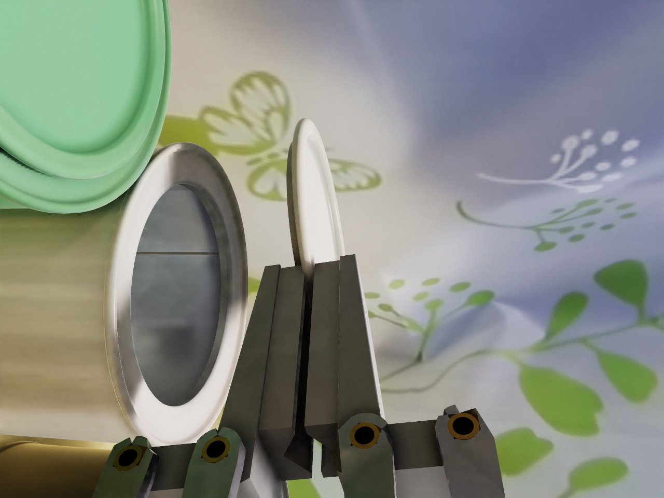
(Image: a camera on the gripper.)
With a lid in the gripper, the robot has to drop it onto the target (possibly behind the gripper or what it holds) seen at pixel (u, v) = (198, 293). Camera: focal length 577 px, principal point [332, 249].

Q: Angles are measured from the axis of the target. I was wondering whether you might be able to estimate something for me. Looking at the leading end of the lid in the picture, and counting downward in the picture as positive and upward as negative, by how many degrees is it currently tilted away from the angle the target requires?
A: +8.3°

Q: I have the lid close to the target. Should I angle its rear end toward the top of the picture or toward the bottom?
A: Bottom

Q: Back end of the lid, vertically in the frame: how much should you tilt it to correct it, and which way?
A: 8.3°, down

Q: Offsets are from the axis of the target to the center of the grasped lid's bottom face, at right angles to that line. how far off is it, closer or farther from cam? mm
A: farther, 17 mm

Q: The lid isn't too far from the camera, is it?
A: Yes, it is.

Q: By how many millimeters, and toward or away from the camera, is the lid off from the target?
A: 17 mm away from the camera.

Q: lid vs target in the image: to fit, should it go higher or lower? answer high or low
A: low

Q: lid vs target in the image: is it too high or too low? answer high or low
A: high

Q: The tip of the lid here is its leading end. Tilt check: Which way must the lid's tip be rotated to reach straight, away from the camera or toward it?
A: The tip must be rotated 3.2° away from the camera.

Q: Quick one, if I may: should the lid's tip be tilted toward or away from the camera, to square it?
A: Away
